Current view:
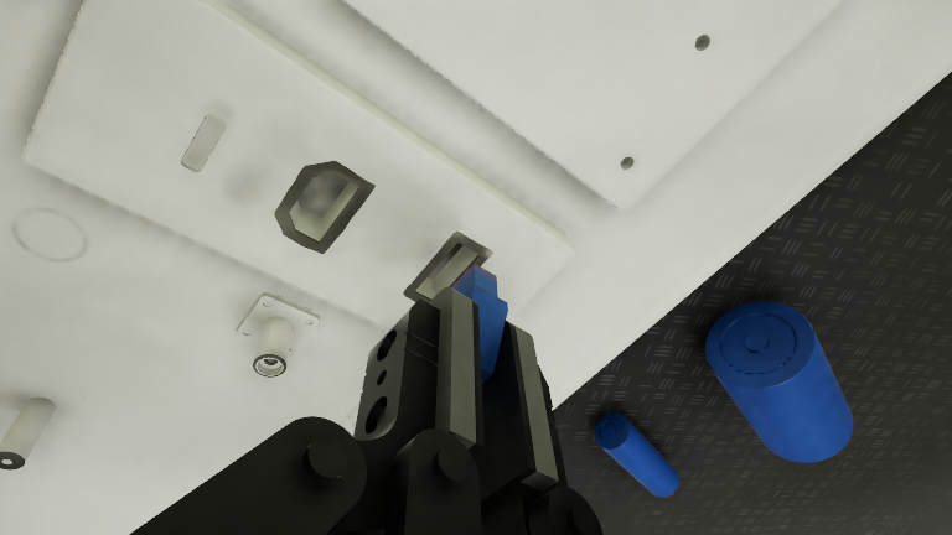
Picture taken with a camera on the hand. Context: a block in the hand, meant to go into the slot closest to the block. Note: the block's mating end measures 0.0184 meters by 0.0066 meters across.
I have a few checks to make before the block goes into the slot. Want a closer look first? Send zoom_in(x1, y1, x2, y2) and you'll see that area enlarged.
zoom_in(390, 170, 560, 340)
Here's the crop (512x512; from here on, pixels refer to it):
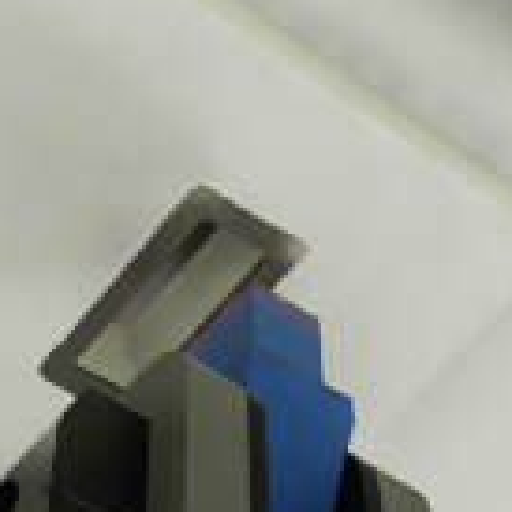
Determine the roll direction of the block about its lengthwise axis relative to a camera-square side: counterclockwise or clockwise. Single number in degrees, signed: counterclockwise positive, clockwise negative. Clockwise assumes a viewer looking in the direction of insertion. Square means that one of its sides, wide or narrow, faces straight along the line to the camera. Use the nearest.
-35.7
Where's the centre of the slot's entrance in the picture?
(169, 312)
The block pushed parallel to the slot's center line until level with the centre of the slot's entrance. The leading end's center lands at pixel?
(194, 267)
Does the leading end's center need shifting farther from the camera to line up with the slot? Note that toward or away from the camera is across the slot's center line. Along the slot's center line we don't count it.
Yes
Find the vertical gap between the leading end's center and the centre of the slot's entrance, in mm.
15 mm
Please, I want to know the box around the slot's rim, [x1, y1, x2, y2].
[78, 222, 259, 395]
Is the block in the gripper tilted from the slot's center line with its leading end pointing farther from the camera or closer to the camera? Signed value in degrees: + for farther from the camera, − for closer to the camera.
-1.1
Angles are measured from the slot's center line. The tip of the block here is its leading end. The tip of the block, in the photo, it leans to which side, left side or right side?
right
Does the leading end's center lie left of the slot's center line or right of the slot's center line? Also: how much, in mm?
Right, 3 mm
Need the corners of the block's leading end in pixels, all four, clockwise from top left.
(253, 279), (321, 319), (183, 455), (117, 420)
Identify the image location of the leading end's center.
(216, 371)
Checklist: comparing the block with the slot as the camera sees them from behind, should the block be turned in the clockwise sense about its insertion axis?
Yes
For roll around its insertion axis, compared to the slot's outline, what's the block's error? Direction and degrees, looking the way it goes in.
Counterclockwise 2.2°
